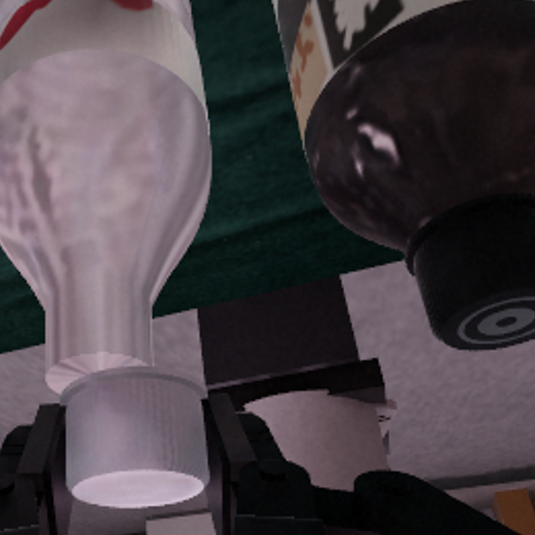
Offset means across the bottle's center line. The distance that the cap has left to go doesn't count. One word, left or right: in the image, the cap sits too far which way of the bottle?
right
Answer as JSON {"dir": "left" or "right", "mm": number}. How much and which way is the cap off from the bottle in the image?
{"dir": "right", "mm": 8}
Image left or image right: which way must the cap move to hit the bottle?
Image left
